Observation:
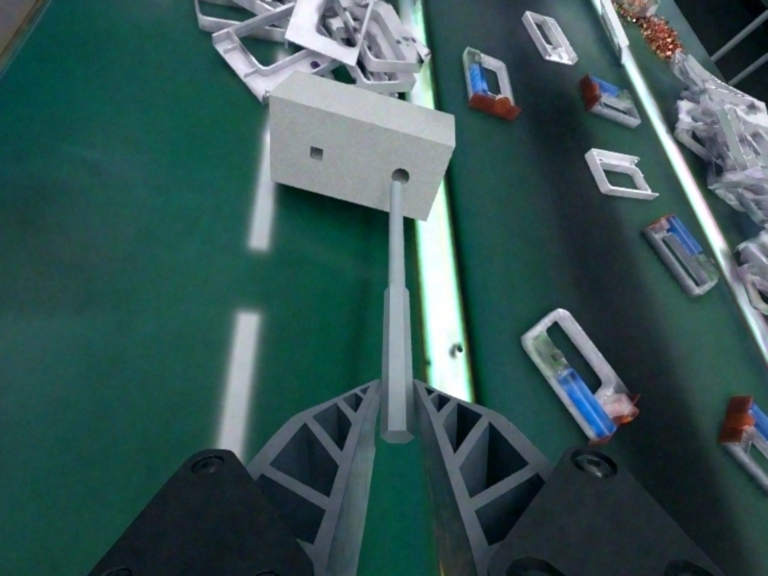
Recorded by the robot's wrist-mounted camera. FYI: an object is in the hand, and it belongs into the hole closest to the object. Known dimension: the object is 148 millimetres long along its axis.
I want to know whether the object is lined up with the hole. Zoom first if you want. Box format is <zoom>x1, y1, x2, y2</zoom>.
<zoom>350, 130, 450, 230</zoom>
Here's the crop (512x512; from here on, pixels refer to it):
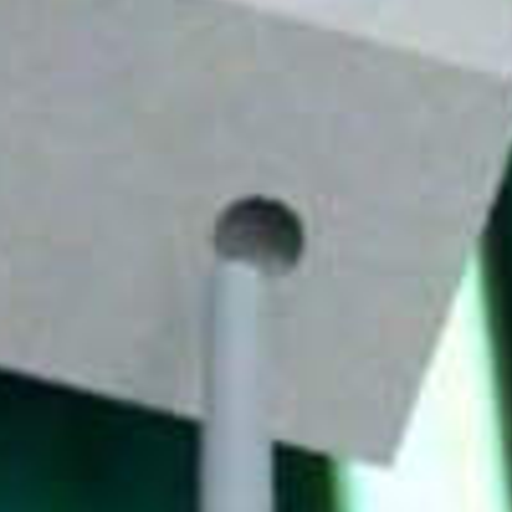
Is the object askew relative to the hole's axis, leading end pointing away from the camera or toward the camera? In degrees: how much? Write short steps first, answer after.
If it were straight, the object would be seen about 29° from end-on
It's seen about 28° from end-on
Its rear end leans 29 - 28 = 1° toward the camera, so its leading end points away from the camera
So: Away, 1°
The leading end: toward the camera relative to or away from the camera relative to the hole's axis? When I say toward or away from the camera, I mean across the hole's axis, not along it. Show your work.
Leading end at (235, 288), hole at (259, 239)
Gap along the axis ≈ 29.4 mm
Pushed straight in, it lands at (259, 172)
Its miss has a component of 65.5 px toward the camera
Scale that way ≈ 7.32 px/mm
Offset = 65.5 / 7.32 = 8.9 mm
So: Toward
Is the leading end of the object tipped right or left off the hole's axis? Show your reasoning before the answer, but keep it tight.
Leading end at (235, 288)
30 mm back along its center line: (236, 429)
If it were straight, that would be at (204, 432)
The difference has a component of 29.9 px right
At about 9.66 px/mm, that's 29.9 / 9.66 = 3.1 mm
Its rear end leans asin(3.1 / 30) = 6° that way, so its leading end points left
So: Left
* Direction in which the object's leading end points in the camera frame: [0.02, -0.70, 0.72]
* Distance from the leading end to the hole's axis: 9.1 mm
